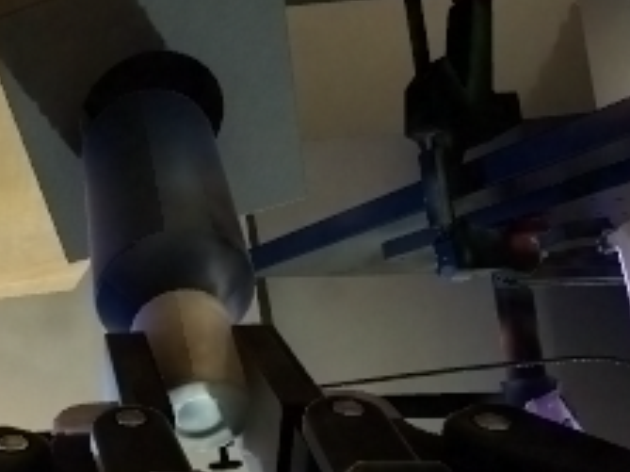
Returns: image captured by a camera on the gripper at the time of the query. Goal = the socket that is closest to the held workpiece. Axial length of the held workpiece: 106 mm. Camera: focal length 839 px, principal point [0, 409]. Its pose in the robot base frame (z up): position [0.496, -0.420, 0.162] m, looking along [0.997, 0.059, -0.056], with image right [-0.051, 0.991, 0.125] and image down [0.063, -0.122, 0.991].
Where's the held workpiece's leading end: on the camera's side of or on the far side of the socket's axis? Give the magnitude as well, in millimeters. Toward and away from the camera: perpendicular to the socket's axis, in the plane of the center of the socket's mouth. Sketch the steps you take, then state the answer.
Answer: Leading end at [146, 146], socket at [151, 119]
Gap along the axis ≈ 3.0 mm
Pushed straight in, it lands at [145, 141]
Its miss has a component of 19.3 px away from the camera
Scale that way ≈ 3.27 px/mm
Offset = 19.3 / 3.27 = 5.9 mm
=> far side, 5.9 mm
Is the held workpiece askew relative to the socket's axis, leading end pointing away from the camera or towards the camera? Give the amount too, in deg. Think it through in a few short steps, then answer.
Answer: If it were straight, the held workpiece would be seen about 30° from end-on
It's seen about 29° from end-on
Its tail end leans 30 - 29 = 1° towards the camera, so its leading end points away from the camera
=> away, 1°
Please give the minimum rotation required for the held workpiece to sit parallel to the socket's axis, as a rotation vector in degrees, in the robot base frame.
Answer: [0, 1, 0]
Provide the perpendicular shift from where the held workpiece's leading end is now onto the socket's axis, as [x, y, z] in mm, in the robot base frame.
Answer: [-5.0, 1.1, -4.0]
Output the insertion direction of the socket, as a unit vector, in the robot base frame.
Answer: [0.64, 0.15, -0.75]
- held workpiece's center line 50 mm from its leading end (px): [169, 250]
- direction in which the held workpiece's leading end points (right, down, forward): [0.01, -0.71, 0.70]
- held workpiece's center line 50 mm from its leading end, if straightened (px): [167, 254]
